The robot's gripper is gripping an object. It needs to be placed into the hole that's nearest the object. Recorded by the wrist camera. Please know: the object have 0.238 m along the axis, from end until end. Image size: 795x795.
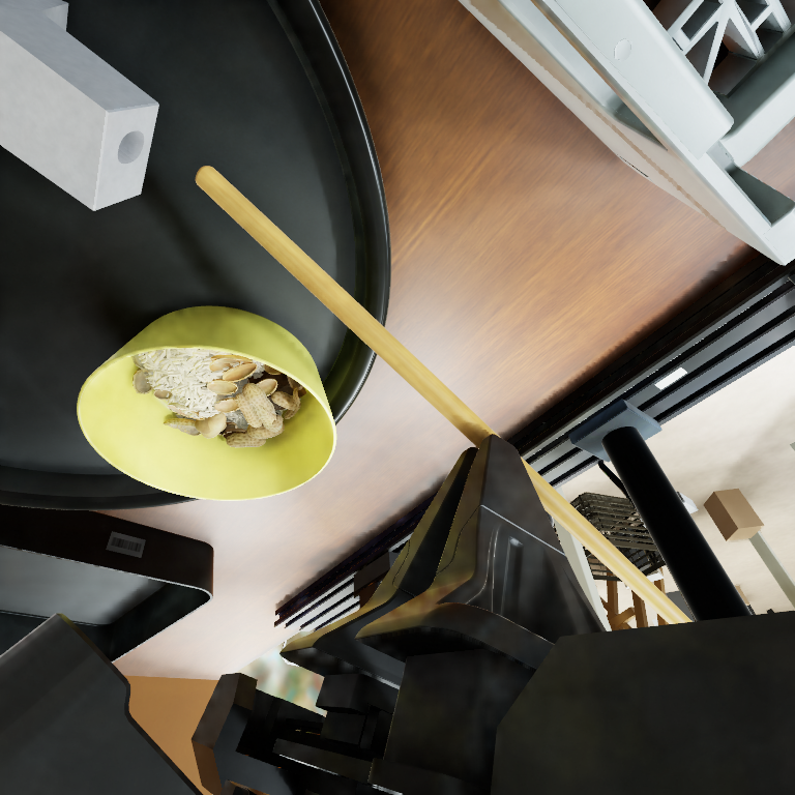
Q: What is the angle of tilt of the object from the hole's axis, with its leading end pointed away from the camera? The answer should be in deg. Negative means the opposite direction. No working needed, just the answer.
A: 8
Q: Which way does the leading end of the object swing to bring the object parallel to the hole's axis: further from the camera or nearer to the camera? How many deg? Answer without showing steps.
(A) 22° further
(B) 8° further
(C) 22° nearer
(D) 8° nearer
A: D
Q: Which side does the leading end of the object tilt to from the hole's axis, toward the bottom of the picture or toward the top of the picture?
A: up
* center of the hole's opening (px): [131, 147]
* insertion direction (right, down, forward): [-0.80, -0.58, -0.18]
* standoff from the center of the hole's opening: 19.9 mm
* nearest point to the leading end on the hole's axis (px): [189, 191]
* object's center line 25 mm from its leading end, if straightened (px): [271, 225]
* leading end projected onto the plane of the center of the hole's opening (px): [144, 129]
